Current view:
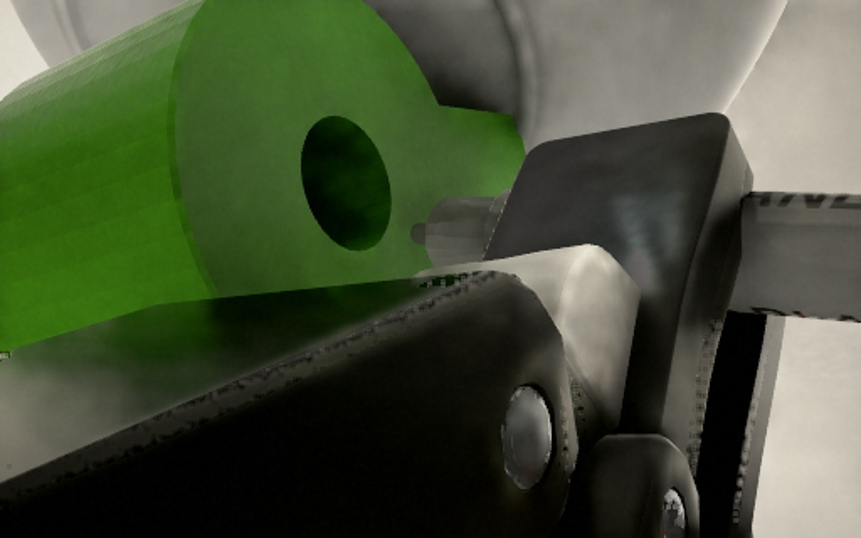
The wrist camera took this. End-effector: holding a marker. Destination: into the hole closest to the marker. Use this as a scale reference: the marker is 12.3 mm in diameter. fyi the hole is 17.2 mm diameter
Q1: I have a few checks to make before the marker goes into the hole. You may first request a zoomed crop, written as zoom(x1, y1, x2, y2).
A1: zoom(60, 10, 520, 470)
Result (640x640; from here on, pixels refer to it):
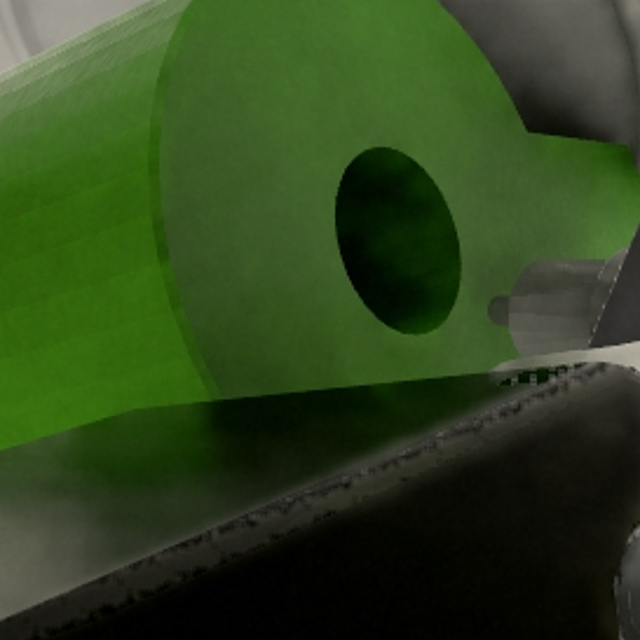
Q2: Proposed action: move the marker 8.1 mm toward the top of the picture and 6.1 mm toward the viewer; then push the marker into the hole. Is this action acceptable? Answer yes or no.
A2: No. Tilt the marker's back end 11° toward the top of the picture and 11° away from the viewer, pivoting on its leading end. Then make that move, and slide it straight in.
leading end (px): (491, 310)
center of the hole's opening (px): (401, 240)
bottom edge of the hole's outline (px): (426, 333)
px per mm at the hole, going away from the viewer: 6.9
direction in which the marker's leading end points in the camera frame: [-0.73, -0.07, 0.68]
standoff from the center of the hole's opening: 3.3 mm
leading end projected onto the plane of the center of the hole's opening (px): (463, 316)
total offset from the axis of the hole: 10.1 mm
